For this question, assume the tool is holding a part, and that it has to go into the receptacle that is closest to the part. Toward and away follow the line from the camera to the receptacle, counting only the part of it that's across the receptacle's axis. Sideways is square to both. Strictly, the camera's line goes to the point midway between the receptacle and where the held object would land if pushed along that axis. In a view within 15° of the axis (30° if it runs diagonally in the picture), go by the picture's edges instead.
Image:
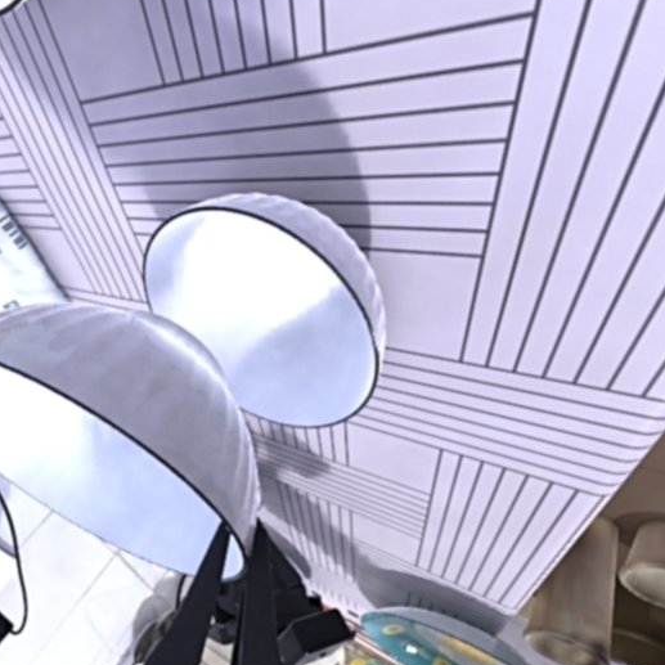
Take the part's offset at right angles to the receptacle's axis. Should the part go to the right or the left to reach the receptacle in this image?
The right

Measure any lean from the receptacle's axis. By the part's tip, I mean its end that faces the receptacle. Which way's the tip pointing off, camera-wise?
Away from the camera.

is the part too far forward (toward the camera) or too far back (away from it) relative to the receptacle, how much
too far forward, 5.0 mm

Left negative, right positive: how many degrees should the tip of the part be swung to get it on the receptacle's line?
6°

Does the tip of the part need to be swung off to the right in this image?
Yes.
